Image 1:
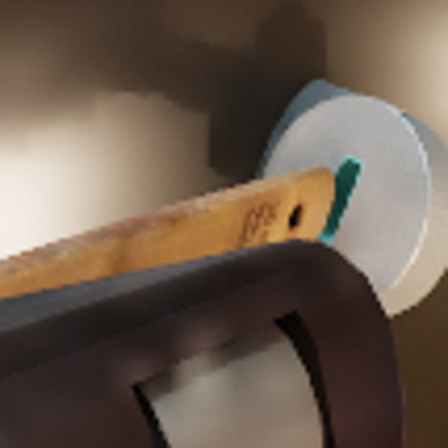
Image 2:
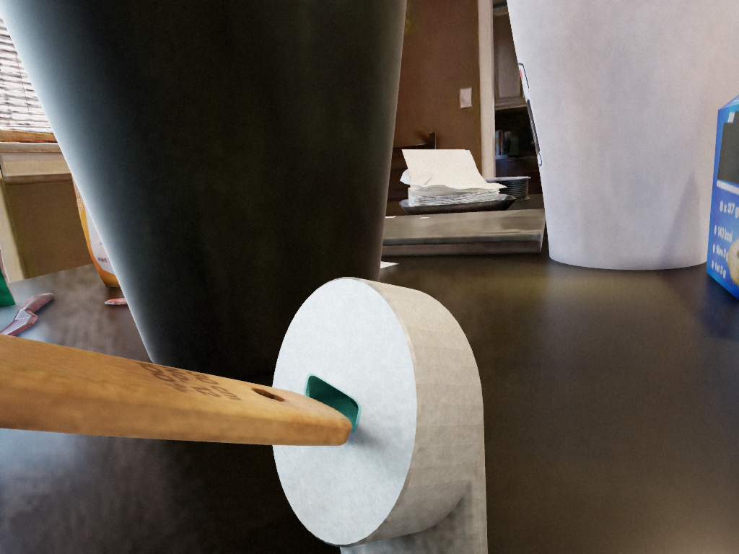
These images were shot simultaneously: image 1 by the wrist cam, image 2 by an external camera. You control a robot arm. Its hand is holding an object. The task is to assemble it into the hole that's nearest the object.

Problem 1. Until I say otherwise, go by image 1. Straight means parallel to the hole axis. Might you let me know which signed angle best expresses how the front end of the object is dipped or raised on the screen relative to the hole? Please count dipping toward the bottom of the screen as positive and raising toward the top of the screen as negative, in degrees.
-17°
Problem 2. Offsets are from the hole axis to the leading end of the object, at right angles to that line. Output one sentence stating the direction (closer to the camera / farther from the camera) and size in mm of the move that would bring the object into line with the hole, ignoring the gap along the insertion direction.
Move it 3.6 mm closer to the camera.
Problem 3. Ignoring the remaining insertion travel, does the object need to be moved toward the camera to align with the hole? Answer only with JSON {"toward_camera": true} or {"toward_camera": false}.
{"toward_camera": true}
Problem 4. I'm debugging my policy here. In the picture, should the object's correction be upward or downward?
Upward
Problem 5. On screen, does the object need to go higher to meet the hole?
Yes
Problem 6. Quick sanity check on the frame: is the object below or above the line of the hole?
Below
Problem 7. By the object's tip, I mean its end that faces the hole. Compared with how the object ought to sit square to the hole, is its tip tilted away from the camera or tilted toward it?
Away from the camera
